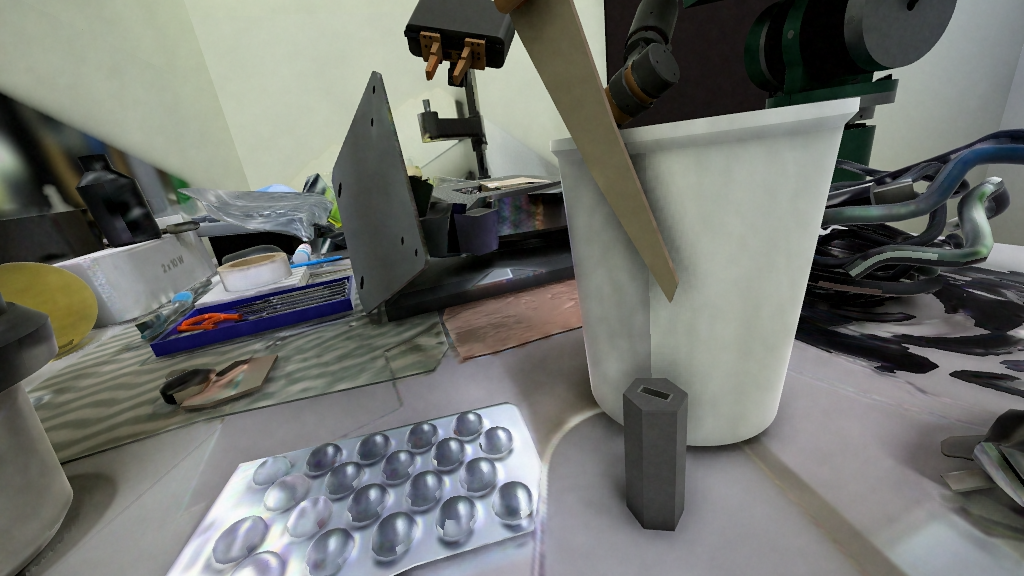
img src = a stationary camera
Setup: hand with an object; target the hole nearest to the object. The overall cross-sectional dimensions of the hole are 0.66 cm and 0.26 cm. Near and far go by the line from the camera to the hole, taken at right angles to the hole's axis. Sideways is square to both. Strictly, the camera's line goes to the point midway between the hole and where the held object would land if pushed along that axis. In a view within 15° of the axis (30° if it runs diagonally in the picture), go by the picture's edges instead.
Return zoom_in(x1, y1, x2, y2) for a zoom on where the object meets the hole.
zoom_in(530, 170, 840, 480)
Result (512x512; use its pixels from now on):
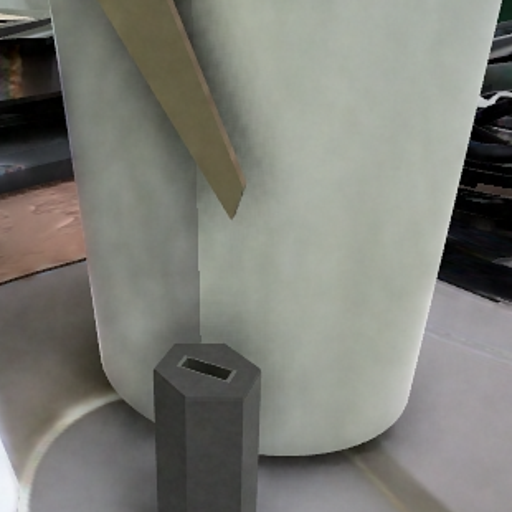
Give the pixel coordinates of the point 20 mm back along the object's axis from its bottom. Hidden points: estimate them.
(180, 89)
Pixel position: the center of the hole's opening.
(206, 368)
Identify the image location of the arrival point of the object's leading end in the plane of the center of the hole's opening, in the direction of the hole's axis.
(234, 345)
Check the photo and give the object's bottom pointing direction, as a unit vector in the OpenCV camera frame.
[0.43, 0.90, 0.08]
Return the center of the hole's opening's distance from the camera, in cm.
10.2 cm
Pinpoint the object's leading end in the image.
(236, 217)
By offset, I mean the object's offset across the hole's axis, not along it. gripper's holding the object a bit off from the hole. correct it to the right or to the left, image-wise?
to the left
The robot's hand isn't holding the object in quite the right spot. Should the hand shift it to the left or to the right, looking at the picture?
It should shift it to the left.
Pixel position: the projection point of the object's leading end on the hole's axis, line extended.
(206, 235)
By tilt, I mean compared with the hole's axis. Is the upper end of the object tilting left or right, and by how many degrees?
Left, 22 degrees
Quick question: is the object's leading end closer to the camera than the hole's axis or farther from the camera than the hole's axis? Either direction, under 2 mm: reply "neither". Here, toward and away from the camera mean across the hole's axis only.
farther
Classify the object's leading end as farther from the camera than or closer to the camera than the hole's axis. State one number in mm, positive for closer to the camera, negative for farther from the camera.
-6.6
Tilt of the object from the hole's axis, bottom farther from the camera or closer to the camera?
closer
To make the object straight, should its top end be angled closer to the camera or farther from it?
It should be angled closer to the camera.
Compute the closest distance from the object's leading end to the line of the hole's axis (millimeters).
7.7
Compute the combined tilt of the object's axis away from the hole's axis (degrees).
23
